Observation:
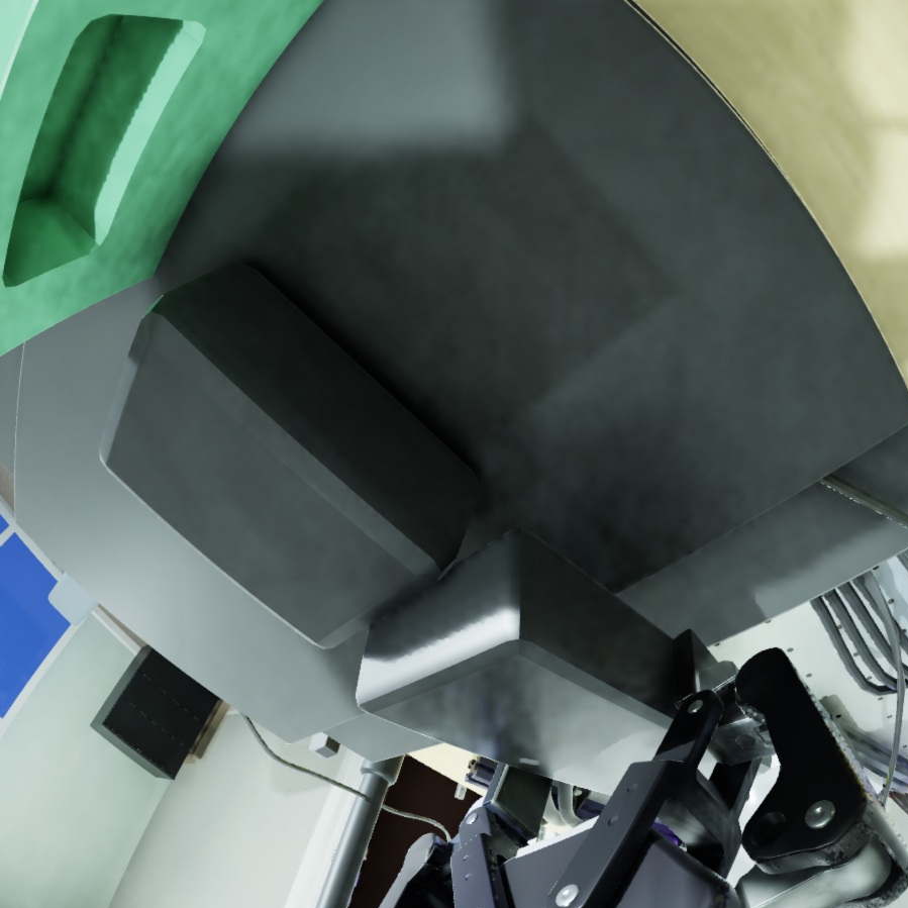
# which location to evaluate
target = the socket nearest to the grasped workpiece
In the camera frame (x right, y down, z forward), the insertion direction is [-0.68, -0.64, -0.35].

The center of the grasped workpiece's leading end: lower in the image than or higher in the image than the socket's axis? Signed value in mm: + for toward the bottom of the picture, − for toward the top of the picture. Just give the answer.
25.4
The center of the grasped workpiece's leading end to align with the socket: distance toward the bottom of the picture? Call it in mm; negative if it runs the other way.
-25.4
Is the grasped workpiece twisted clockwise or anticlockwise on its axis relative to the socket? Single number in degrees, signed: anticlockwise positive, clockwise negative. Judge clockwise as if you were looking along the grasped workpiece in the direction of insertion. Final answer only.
-1.2
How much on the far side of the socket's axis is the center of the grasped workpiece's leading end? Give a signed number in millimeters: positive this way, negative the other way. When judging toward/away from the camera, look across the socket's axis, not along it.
24.5
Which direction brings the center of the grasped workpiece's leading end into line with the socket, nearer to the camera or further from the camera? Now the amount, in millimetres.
nearer, 24.5 mm
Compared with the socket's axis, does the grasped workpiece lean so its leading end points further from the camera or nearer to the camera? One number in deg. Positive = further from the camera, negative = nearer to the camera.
-10.4
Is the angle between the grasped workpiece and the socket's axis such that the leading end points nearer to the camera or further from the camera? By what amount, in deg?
nearer, 10.4°
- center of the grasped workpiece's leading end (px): (425, 621)
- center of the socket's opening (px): (90, 154)
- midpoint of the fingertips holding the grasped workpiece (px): (609, 697)
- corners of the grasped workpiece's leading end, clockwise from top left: (367, 613), (516, 520), (514, 632), (349, 705)
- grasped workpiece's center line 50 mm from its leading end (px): (552, 687)
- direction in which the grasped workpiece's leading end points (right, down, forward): [-0.68, -0.52, -0.52]
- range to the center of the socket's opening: 13.4 cm
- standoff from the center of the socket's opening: 132.1 mm
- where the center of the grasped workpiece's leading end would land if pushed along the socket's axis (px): (50, 276)
